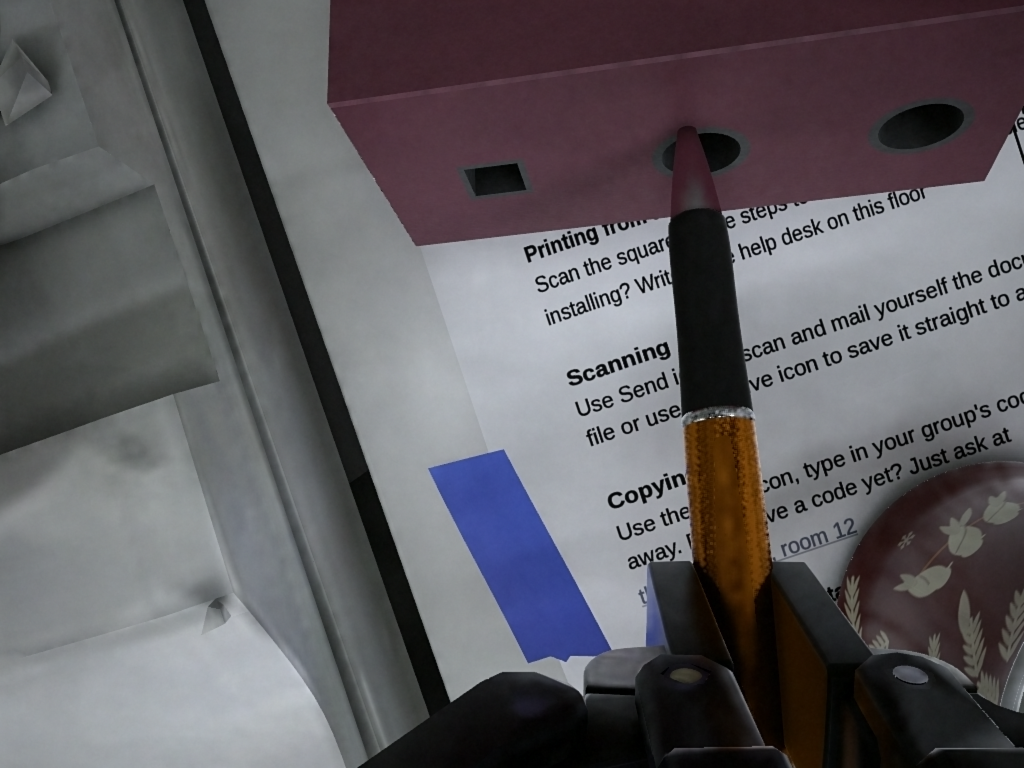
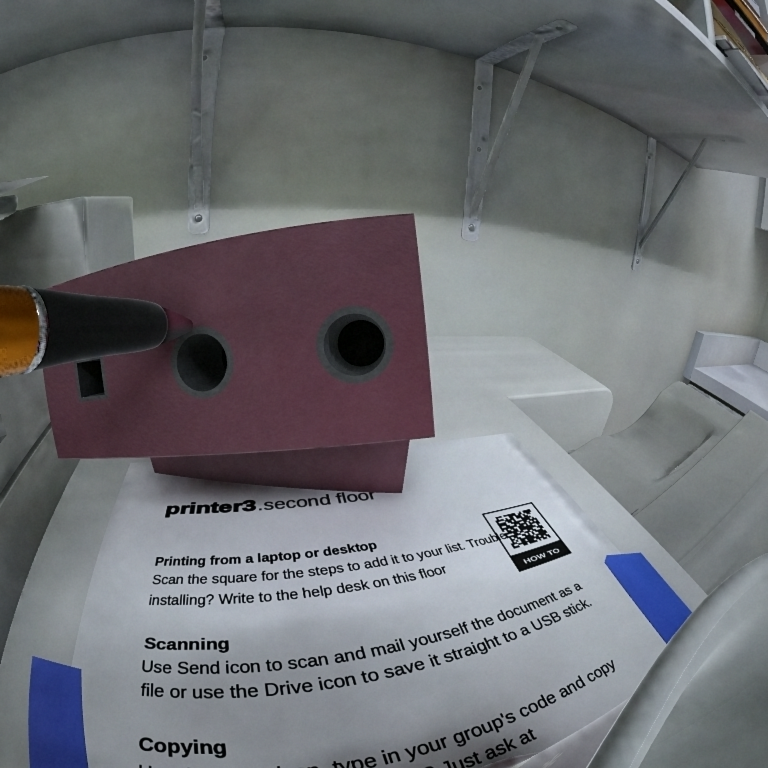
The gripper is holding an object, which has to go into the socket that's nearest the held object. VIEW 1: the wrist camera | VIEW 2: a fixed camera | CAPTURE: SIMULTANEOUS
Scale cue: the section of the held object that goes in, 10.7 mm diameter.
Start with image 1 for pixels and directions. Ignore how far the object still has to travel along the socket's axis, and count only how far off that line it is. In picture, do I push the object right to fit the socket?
Yes
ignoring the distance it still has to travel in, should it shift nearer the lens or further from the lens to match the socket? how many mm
further from the lens, 10.1 mm
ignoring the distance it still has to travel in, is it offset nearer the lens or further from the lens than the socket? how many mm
nearer the lens, 10.1 mm
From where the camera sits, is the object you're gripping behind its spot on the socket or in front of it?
In front
